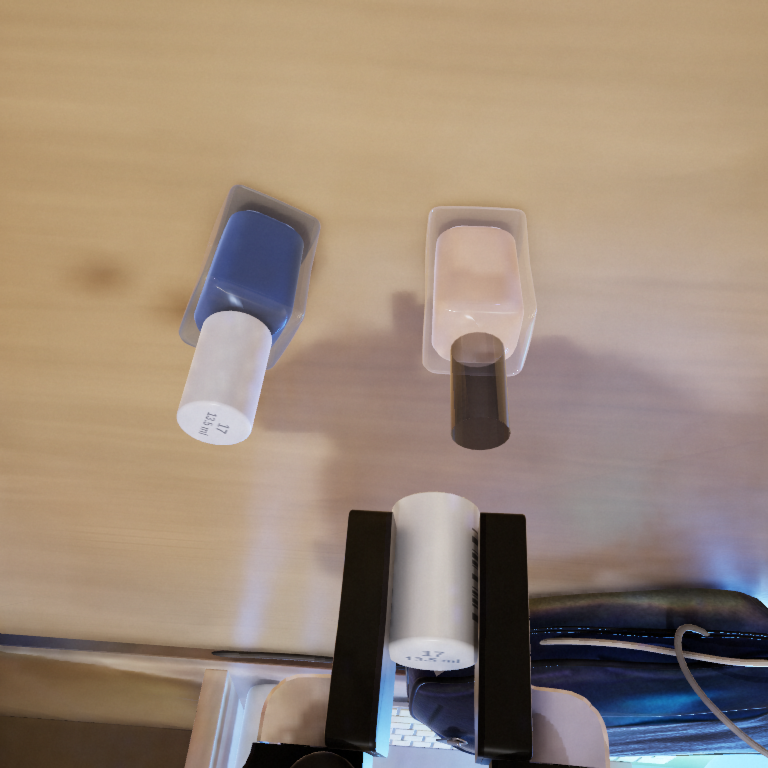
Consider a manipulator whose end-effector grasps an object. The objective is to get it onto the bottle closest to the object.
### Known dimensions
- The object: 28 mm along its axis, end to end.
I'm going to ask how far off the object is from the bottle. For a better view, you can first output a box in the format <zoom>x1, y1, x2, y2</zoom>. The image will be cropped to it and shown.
<zoom>240, 310, 600, 670</zoom>
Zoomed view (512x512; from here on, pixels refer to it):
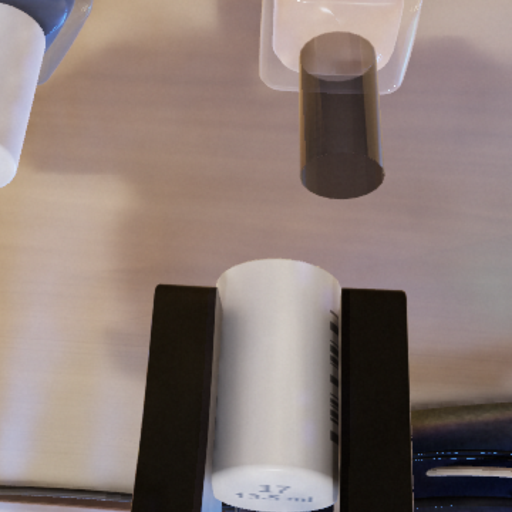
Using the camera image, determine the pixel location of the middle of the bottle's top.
(341, 176)
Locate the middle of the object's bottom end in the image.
(278, 288)
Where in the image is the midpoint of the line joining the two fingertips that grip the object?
(281, 318)
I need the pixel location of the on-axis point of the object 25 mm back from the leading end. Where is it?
(274, 473)
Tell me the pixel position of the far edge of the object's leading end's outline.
(280, 316)
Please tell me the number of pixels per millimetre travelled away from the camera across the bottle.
3.6
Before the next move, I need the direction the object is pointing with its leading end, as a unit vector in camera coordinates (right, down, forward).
[0.07, -0.78, 0.62]
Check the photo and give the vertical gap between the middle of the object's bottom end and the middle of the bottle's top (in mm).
22.4 mm
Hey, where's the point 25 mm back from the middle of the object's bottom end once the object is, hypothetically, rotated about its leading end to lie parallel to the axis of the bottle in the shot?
(276, 473)
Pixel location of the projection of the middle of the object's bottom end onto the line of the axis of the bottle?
(347, 307)
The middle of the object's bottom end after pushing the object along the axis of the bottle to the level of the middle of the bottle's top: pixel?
(279, 156)
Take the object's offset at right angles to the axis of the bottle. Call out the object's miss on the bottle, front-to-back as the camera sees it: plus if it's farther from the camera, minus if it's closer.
-5.5 mm
